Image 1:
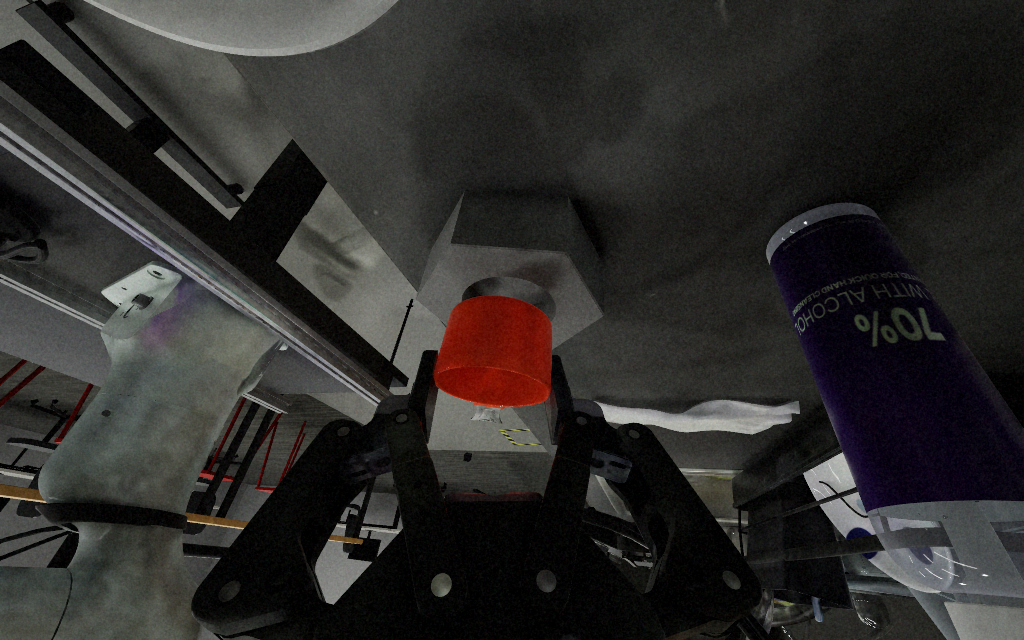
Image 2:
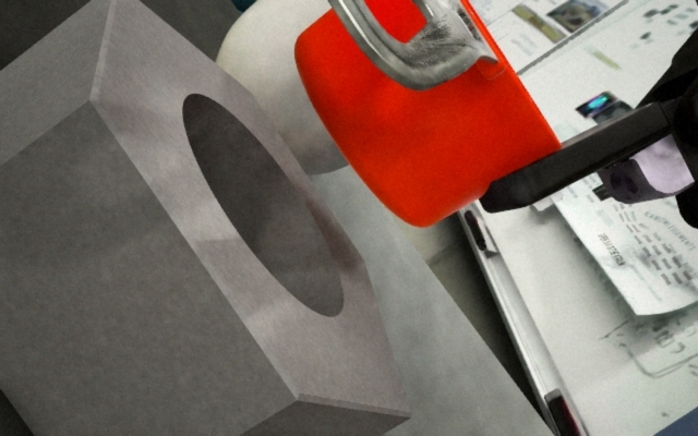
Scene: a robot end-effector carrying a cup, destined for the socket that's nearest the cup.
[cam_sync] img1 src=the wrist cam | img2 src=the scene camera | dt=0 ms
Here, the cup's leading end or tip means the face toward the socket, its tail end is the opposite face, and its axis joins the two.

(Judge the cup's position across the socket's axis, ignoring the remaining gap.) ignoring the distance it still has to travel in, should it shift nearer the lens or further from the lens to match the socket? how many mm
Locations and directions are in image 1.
further from the lens, 17.3 mm

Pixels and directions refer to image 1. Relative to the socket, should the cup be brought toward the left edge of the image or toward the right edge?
It should be brought toward the right edge.

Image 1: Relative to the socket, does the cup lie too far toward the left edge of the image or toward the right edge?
It lies too far toward the left edge.

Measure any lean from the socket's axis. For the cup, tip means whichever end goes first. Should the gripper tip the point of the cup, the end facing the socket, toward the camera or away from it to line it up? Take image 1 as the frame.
Away from it

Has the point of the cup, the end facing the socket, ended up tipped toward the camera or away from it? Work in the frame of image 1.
Toward the camera
